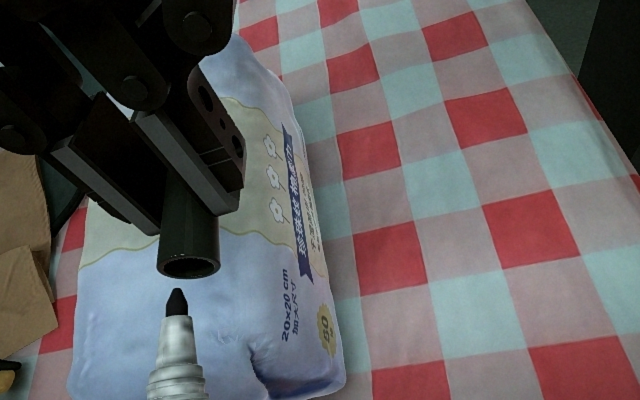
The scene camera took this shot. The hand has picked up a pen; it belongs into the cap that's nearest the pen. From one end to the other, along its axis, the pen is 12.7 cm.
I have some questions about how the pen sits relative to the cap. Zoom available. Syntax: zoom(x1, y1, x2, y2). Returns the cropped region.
zoom(70, 210, 260, 400)
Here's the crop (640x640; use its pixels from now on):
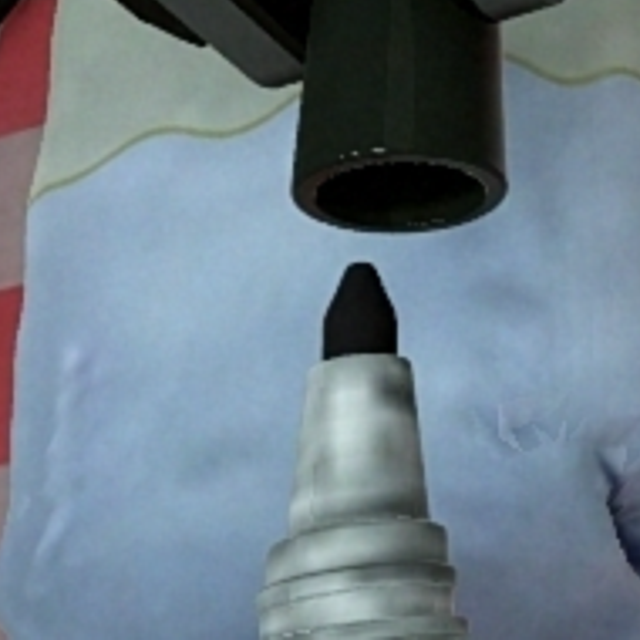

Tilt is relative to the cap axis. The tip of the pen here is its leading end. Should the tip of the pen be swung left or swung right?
It should be swung right.

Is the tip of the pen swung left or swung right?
It's swung left.

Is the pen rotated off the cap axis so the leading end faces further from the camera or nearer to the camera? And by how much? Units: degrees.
Nearer, 1°

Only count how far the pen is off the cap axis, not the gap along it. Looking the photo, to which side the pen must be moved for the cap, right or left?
Right

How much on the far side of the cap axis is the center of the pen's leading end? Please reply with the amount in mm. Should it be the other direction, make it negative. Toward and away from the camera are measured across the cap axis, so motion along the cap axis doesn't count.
-4

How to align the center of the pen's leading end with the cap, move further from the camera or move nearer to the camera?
Further

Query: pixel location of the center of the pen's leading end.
(360, 264)

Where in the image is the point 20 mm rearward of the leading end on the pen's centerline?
(359, 554)

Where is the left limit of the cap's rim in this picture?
(315, 197)

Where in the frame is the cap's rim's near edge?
(404, 162)

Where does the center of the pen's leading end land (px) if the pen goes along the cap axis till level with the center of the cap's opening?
(364, 178)
